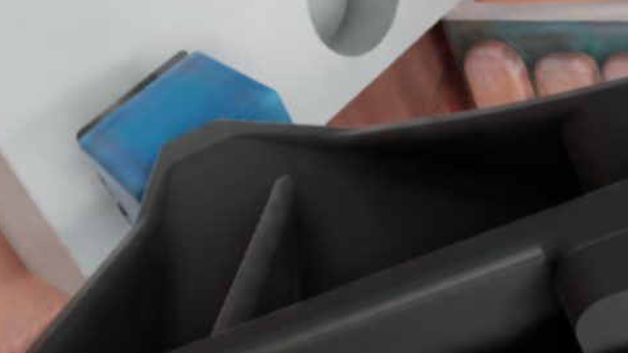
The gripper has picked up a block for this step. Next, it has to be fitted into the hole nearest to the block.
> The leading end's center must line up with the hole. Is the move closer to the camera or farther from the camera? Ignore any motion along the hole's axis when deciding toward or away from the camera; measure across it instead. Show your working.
Leading end at (171, 148), hole at (165, 150)
Gap along the axis ≈ 5.9 mm
Pushed straight in, it lands at (156, 145)
Its miss has a component of 10.4 px closer to the camera
Scale that way ≈ 3.89 px/mm
Offset = 10.4 / 3.89 = 2.7 mm
Answer: farther

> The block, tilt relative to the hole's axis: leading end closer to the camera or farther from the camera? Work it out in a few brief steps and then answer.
Leading end at (171, 148)
10 mm back along its center line: (193, 165)
If it were straight, that would be at (199, 155)
The difference has a component of 2.8 px closer to the camera
At about 4.06 px/mm, that's 2.8 / 4.06 = 0.7 mm
Its back end leans asin(0.7 / 10) = 4° that way, so its leading end points farther from the camera
Answer: farther

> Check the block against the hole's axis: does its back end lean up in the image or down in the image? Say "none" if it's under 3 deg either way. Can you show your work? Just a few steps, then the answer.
Leading end at (171, 148)
10 mm back along its center line: (193, 165)
If it were straight, that would be at (199, 155)
The difference has a component of 11.3 px down in the image
At about 5.04 px/mm, that's 11.3 / 5.04 = 2.2 mm
Its back end leans asin(2.2 / 10) = 13° that way, so its leading end points up in the image
Answer: down

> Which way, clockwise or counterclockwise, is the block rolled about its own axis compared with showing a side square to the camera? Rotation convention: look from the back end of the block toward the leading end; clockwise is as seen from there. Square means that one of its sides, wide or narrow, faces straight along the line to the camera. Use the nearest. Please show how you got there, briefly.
Across its leading end, its midline runs from (112, 194) to (228, 103)
Square to the camera, that would run from (126, 208) to (216, 89)
So it's rolled about 17° clockwise
Answer: clockwise

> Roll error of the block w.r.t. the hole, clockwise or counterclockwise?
counterclockwise

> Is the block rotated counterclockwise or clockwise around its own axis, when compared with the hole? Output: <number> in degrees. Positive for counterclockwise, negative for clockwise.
5

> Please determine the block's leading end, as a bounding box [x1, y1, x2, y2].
[73, 45, 258, 245]

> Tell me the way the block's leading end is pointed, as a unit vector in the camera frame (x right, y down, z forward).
[-0.47, -0.37, 0.80]

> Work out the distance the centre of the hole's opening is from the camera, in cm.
19.1 cm

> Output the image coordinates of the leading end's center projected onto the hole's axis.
(181, 154)
